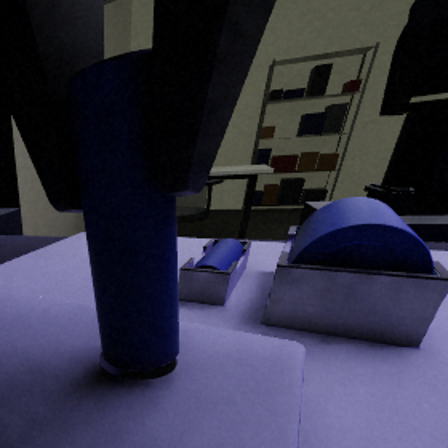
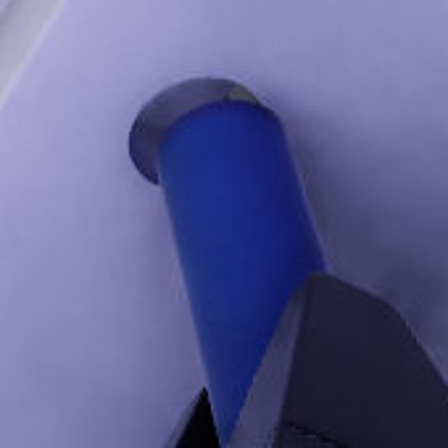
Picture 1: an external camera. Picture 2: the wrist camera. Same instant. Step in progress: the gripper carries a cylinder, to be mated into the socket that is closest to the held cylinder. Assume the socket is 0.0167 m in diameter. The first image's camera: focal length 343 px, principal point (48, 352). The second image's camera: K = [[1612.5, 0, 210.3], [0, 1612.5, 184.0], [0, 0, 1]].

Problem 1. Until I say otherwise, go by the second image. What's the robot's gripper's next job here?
Tilt the cylinder's tail end 4 degrees right and 6 degrees to the near side, pivoting on its leading end. Shift the cylinder 2.1 mm left. Then guide it straight in.
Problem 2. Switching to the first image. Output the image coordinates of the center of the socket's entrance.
(136, 358)
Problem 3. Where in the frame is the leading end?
(139, 352)
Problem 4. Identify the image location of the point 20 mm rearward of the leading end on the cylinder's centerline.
(132, 260)
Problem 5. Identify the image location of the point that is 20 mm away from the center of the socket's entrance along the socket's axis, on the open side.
(142, 270)
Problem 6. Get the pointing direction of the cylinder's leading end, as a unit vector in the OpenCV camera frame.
[0.19, 0.88, 0.44]
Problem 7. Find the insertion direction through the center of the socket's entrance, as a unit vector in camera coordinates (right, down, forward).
[0.07, 0.87, 0.49]
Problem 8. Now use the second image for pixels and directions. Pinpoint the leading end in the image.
(220, 146)
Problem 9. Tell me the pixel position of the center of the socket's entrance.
(198, 136)
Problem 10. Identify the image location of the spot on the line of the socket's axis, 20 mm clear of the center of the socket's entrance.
(237, 243)
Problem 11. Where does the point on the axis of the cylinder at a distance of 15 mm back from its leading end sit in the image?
(245, 239)
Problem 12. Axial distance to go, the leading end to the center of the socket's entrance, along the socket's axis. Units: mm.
2.6 mm
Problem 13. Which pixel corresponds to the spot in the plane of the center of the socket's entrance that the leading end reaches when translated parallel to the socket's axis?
(215, 133)
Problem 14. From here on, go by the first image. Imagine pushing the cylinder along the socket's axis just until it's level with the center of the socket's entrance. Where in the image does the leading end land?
(139, 363)
